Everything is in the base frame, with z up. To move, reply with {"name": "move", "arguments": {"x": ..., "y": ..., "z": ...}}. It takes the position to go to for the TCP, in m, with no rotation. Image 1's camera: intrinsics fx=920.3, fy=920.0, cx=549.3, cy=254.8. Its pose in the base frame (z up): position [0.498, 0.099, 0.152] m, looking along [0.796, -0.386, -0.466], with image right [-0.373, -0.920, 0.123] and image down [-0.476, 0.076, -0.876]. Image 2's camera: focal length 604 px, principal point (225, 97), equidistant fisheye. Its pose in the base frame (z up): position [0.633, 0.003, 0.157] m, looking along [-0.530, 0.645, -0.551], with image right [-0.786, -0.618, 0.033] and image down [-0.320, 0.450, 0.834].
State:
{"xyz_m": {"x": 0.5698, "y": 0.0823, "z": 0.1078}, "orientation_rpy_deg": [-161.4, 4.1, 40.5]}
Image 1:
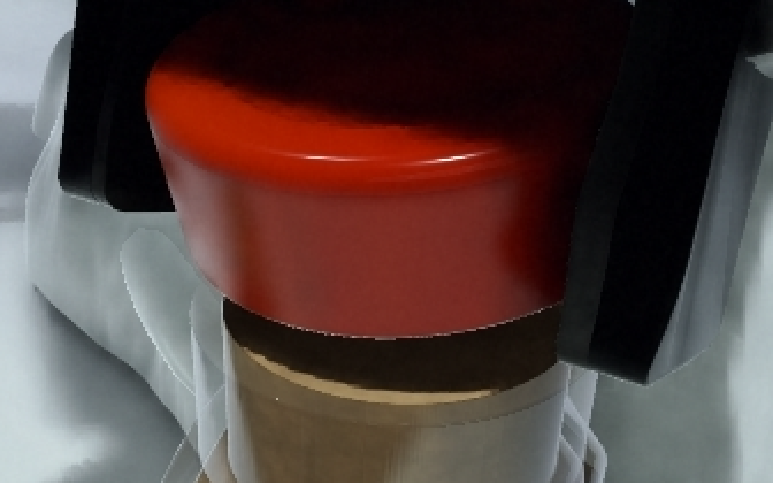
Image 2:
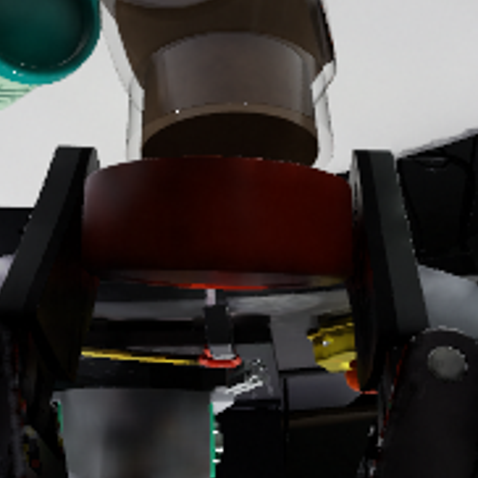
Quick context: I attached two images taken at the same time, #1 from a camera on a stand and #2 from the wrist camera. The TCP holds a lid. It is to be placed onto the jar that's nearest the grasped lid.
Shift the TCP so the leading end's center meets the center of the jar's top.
{"name": "move", "arguments": {"x": 0.5645, "y": 0.0853, "z": 0.0990}}

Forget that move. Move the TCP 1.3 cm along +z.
{"name": "move", "arguments": {"x": 0.5698, "y": 0.0823, "z": 0.1208}}
